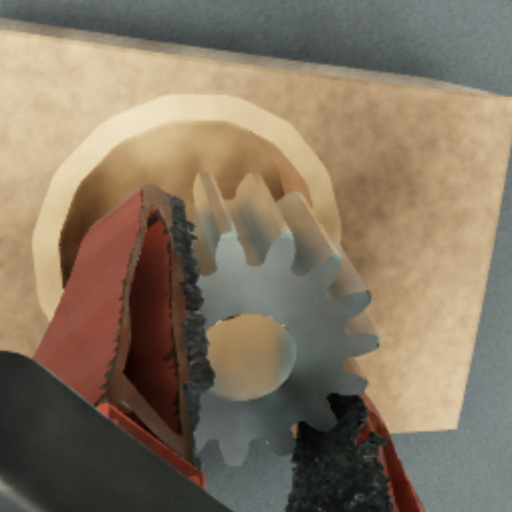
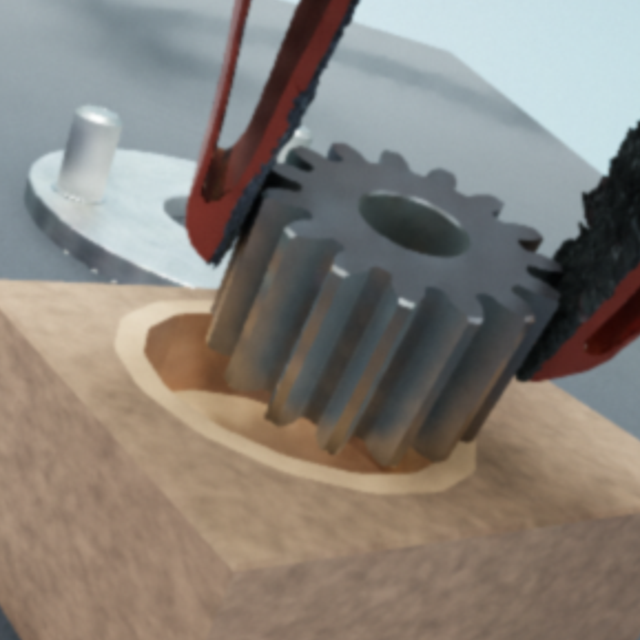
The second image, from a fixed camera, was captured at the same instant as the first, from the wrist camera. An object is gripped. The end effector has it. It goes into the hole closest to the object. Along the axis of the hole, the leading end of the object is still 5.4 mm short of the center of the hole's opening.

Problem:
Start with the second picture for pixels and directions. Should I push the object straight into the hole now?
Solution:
Not yet. Tilt the object's tail end 3° left and 12° to the far side, pivoting on its leading end. Shift the object 0.0054 m left. Then push it straight in.
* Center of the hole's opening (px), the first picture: x=193, y=251
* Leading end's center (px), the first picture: x=219, y=282
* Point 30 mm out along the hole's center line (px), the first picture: x=249, y=306
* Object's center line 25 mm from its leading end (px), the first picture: x=244, y=356
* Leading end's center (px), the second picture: x=342, y=366
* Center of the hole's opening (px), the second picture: x=295, y=384
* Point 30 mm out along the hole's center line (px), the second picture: x=370, y=199
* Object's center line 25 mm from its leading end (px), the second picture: x=412, y=225
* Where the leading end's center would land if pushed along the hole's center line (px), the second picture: x=329, y=397
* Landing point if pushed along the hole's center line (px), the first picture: x=210, y=273
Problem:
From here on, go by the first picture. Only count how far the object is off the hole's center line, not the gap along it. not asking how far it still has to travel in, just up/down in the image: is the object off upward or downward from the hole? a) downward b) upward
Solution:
a
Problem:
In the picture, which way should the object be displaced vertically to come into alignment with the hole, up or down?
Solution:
Up
